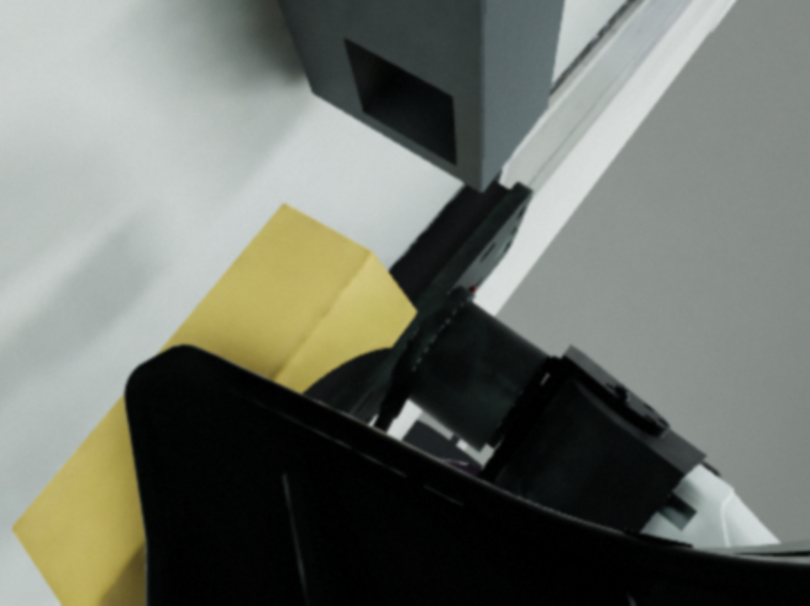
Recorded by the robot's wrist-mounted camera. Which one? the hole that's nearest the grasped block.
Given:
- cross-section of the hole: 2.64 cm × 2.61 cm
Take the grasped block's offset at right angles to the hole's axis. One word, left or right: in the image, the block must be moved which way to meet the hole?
left
